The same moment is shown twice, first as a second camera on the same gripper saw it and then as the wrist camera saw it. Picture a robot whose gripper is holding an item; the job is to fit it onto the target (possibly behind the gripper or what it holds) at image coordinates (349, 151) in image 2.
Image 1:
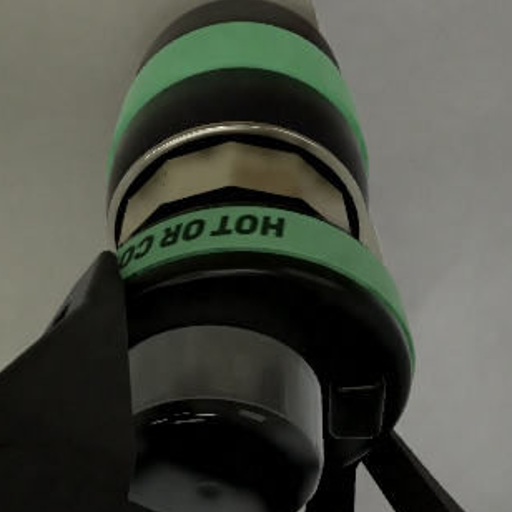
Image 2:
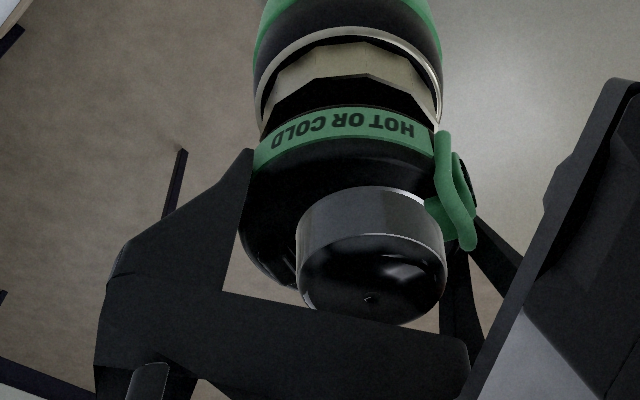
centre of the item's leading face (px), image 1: (239, 326)
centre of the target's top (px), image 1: (233, 294)
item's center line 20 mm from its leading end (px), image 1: (239, 388)
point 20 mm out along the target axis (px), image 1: (233, 348)
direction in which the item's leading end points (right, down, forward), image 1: [0.08, -0.70, 0.71]
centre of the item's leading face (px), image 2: (349, 188)
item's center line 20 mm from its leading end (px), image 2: (350, 230)
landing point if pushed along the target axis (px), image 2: (348, 159)
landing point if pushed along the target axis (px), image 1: (239, 284)
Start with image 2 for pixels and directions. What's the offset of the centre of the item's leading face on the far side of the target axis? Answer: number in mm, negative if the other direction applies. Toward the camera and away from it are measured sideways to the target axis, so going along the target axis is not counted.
4
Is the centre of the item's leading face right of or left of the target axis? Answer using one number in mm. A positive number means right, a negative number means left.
0
